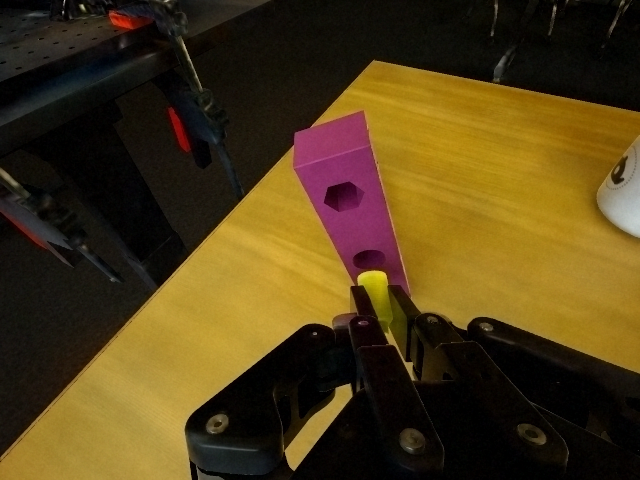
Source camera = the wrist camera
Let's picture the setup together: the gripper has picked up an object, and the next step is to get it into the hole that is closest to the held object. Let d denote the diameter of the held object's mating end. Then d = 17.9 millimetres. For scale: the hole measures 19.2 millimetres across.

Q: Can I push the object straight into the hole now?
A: No. Tilt the object's tail end 6 degrees toward the viewer, pivoting on its leading end. Move the object 1.6 mm toward the viewer. Then slide it straight in.
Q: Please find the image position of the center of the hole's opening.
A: (369, 259)
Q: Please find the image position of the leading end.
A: (371, 277)
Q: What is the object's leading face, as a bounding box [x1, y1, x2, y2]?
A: [357, 270, 386, 283]
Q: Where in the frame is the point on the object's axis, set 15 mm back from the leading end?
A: (375, 302)
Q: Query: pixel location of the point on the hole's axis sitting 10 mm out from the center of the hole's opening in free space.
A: (371, 274)
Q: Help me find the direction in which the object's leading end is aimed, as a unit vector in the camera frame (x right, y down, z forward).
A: [-0.03, -0.84, 0.54]
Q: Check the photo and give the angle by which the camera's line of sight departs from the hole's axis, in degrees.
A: 56 degrees
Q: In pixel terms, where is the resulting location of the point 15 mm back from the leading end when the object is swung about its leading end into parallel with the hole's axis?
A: (375, 301)
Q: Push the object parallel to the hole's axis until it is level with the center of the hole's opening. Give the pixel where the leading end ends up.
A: (369, 261)
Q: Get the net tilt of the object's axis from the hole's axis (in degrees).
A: 6 degrees
